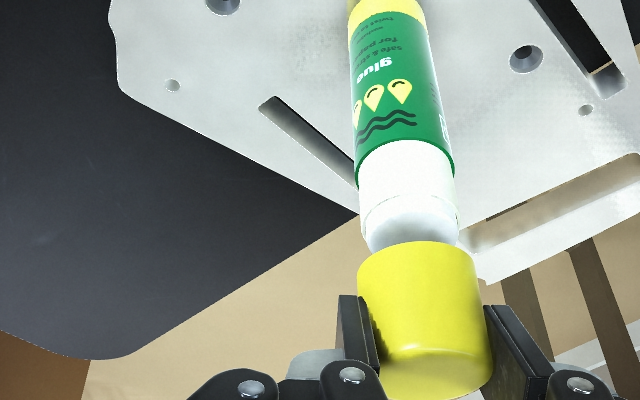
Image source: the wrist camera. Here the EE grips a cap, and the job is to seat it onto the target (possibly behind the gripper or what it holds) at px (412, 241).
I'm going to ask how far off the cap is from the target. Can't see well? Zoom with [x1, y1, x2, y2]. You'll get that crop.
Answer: [280, 140, 540, 400]
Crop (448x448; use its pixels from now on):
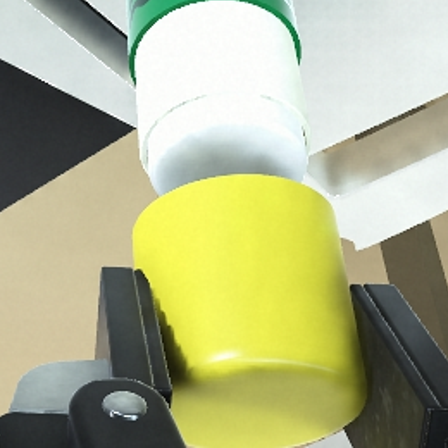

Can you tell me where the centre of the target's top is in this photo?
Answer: (228, 174)

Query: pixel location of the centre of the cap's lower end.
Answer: (233, 231)

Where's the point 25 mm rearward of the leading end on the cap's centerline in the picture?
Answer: (252, 383)

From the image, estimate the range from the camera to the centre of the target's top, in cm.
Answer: 17.2 cm

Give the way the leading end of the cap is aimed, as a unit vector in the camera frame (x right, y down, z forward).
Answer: [-0.01, -0.78, 0.63]

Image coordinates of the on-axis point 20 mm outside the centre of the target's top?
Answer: (241, 281)

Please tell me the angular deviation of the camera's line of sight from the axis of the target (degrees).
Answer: 50°

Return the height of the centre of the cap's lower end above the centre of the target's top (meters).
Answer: 0.0069 m

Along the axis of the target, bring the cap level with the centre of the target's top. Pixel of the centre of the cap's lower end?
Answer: (229, 196)

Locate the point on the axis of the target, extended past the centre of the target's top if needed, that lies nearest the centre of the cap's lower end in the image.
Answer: (232, 209)

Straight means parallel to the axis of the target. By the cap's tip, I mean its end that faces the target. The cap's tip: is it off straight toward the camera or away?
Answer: Toward, by 5°.

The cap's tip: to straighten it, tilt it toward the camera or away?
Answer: Away, by 5°.

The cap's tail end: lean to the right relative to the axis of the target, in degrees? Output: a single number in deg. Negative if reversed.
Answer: 0

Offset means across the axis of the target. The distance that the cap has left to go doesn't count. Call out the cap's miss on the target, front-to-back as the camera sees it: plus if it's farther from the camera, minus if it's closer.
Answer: +5.5 mm
